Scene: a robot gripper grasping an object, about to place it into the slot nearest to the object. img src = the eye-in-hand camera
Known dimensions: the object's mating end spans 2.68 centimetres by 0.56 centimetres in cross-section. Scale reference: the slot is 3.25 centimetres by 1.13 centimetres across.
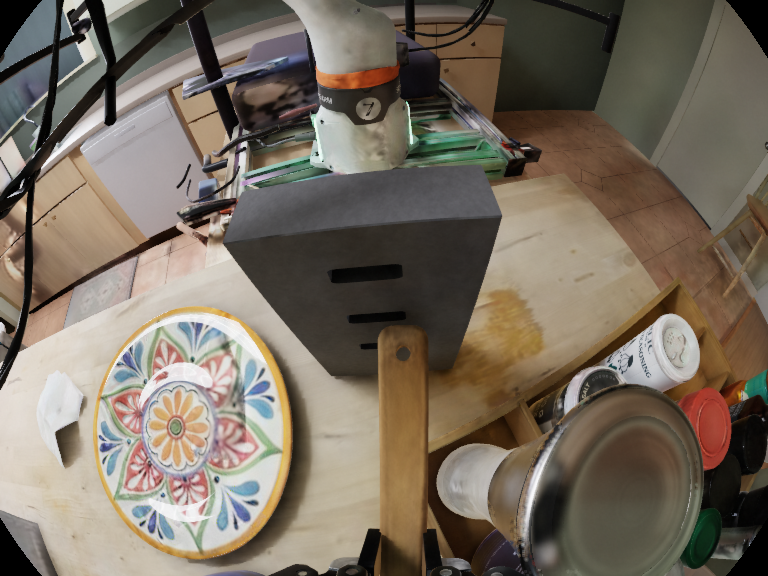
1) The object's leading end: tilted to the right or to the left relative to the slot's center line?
Right
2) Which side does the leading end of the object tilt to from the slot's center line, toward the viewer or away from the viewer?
Toward
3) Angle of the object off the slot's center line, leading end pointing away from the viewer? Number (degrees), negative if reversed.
-8
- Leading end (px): (402, 326)
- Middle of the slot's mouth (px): (376, 317)
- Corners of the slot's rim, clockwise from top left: (345, 315), (405, 310), (406, 320), (349, 324)
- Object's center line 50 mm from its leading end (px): (403, 420)
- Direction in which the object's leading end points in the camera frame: [0.01, -0.91, 0.41]
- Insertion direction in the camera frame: [-0.03, -0.85, 0.53]
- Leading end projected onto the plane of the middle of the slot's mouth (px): (402, 316)
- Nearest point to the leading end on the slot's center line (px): (376, 328)
